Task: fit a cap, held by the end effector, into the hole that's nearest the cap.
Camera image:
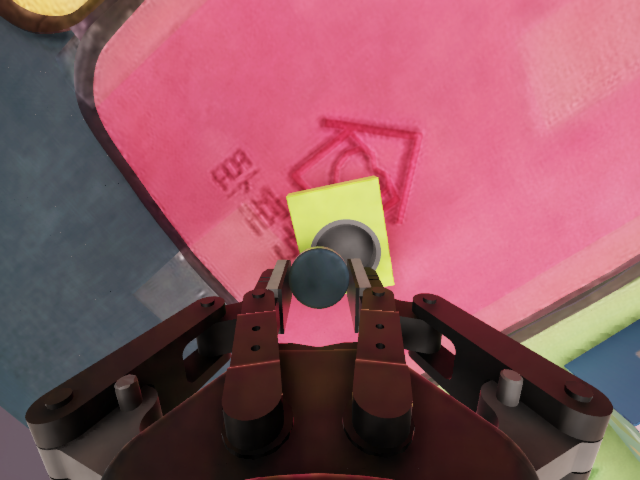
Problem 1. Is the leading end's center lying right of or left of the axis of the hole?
left
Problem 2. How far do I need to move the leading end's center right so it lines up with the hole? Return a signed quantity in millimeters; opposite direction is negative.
15.7
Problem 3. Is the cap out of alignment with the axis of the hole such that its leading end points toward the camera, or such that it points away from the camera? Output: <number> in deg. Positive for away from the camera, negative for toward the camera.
15
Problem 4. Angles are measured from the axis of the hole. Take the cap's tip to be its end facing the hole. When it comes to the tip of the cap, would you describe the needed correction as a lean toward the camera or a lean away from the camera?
Toward
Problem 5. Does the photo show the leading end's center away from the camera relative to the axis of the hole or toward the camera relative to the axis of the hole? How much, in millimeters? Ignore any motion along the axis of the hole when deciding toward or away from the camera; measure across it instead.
away, 7.6 mm
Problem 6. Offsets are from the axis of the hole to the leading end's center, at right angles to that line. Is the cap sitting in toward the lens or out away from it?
out
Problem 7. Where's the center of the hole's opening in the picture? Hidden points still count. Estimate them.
(345,253)
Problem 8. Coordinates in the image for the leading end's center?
(319,274)
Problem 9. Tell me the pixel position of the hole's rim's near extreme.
(343,224)
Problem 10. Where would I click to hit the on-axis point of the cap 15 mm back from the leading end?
(319,278)
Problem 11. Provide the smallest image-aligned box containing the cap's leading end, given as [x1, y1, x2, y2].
[290, 246, 347, 302]
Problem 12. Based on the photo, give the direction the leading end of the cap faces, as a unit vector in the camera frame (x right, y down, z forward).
[0.00, -0.01, 1.00]
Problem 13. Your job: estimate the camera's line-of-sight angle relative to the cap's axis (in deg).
7°
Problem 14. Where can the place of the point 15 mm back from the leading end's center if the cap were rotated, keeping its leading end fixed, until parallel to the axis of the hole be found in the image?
(318,286)
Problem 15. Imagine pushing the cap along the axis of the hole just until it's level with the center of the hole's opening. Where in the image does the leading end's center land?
(319,267)
